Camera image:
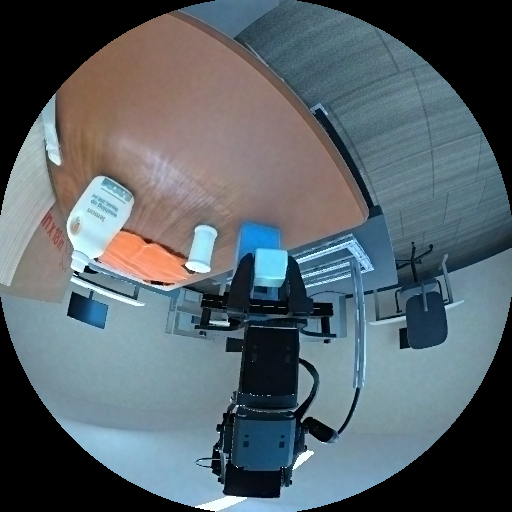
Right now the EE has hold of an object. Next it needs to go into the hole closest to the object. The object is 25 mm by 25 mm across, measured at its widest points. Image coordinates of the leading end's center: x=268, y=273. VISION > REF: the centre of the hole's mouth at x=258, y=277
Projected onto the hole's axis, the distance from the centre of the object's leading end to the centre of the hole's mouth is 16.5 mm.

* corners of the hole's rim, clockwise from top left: x=245, y=261, x=273, y=266, x=271, y=294, x=241, y=289
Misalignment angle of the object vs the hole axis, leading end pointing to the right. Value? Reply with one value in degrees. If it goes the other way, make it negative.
14
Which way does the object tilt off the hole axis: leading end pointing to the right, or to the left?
right
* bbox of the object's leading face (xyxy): [253, 259, 282, 287]
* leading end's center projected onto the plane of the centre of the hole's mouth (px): x=263, y=278
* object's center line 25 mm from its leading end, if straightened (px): x=279, y=262
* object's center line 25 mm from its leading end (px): x=271, y=262
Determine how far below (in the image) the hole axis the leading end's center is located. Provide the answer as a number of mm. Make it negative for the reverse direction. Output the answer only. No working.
1
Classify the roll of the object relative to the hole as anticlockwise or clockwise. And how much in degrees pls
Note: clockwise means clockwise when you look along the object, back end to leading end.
anticlockwise, 1°
